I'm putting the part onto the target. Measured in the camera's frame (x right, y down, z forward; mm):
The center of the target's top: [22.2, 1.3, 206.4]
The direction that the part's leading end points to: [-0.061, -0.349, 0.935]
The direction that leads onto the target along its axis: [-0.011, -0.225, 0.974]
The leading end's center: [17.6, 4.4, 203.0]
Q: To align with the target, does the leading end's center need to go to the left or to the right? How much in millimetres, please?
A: 4.6 mm right

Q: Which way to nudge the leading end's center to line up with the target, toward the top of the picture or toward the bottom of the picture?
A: up

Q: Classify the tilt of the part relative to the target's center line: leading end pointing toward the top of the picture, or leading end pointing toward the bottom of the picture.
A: up

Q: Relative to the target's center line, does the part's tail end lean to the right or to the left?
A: right
